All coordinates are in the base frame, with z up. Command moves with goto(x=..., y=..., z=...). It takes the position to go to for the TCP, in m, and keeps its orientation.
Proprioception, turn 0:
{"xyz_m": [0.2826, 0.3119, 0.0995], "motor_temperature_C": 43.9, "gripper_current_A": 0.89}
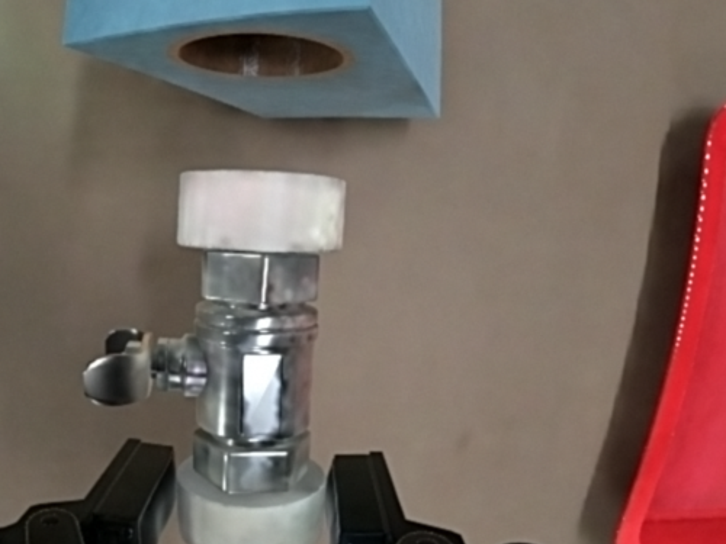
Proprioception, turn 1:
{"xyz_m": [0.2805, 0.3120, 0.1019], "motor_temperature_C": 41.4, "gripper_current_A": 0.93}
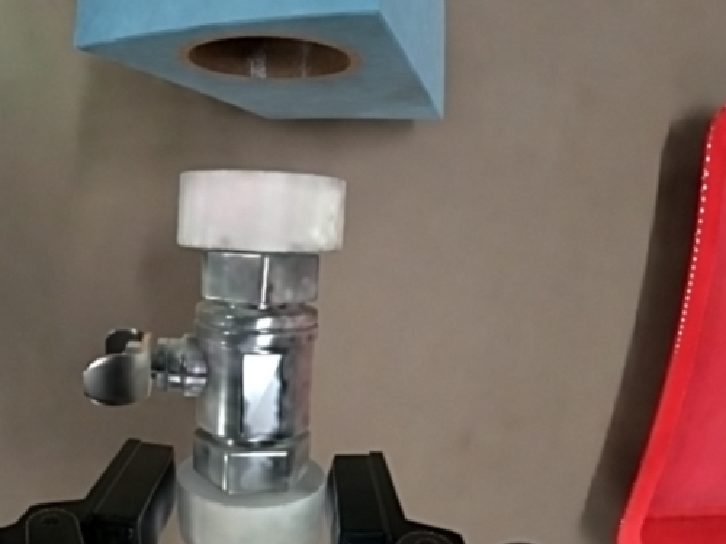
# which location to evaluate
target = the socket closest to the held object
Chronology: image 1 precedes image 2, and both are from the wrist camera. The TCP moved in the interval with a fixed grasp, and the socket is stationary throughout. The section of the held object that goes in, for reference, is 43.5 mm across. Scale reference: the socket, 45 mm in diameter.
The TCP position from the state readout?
[0.2805, 0.3120, 0.1019]
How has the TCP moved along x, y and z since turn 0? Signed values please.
[-0.0021, 0.0001, 0.0024]
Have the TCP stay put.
goto(x=0.2805, y=0.3120, z=0.1019)
